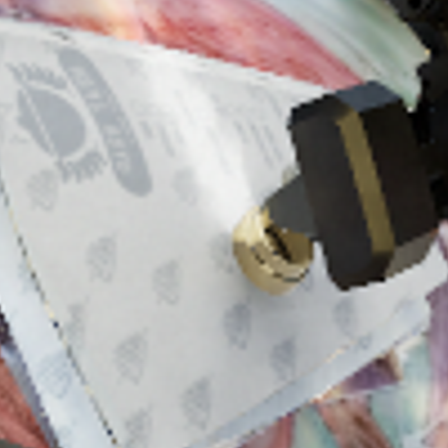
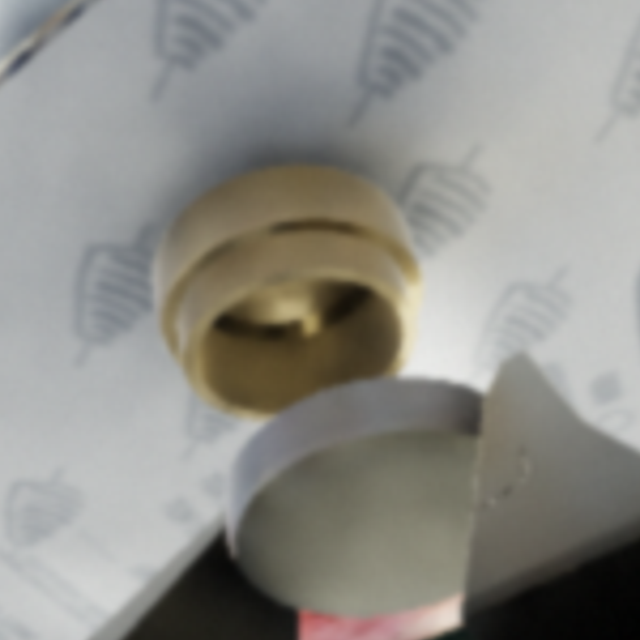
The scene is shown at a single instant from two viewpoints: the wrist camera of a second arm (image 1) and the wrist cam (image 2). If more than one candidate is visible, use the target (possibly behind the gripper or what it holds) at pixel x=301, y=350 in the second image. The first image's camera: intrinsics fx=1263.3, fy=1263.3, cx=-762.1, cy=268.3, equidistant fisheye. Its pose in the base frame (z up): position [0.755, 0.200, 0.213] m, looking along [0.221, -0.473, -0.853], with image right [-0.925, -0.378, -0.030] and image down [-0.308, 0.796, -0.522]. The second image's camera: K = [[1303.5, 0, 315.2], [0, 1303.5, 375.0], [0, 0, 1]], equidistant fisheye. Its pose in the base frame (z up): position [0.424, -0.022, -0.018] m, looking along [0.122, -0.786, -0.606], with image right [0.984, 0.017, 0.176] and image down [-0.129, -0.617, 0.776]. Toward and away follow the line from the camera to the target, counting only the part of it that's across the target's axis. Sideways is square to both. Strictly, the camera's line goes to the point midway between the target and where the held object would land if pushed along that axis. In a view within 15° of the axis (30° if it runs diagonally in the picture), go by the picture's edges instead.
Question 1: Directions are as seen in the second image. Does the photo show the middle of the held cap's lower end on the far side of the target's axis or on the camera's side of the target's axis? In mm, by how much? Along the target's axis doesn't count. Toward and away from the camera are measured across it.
Camera's side, 3.8 mm
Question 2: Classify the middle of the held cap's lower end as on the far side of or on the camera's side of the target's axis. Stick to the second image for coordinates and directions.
Camera's side
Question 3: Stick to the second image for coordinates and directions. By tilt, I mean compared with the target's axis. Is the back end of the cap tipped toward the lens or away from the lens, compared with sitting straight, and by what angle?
Toward the lens, 5.7°
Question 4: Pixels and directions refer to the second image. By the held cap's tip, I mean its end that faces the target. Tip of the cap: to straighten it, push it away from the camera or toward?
Toward
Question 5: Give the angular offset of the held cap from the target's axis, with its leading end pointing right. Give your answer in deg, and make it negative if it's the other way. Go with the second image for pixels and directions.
2.3
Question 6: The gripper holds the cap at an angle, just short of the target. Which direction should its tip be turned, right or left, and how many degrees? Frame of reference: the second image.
Left, 2.3 degrees
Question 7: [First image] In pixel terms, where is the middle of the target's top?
(286, 234)
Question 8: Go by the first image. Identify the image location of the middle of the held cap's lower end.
(313, 203)
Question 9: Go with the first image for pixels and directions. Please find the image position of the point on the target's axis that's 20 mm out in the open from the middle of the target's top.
(312, 207)
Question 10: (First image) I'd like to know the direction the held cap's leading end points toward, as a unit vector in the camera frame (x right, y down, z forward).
[0.01, 0.43, 0.90]
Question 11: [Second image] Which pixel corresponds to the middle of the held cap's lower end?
(379, 481)
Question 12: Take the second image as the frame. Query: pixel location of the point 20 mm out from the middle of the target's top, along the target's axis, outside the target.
(326, 466)
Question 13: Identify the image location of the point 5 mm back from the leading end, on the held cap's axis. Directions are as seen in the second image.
(385, 512)
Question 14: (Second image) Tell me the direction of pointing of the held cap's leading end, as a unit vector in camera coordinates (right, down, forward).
[-0.12, -0.72, 0.68]
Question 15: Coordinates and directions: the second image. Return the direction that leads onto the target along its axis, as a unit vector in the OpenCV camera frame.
[-0.18, -0.78, 0.61]
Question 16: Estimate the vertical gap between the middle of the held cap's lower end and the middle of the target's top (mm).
26.5 mm
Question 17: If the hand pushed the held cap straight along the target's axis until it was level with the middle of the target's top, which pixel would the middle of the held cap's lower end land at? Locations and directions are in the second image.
(340, 323)
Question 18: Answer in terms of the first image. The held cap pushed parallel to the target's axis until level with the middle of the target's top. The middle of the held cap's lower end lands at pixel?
(278, 239)
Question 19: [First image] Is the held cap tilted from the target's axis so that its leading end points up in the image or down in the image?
Up
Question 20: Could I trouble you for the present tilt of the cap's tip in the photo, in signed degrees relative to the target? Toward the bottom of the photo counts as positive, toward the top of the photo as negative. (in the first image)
-5.9°
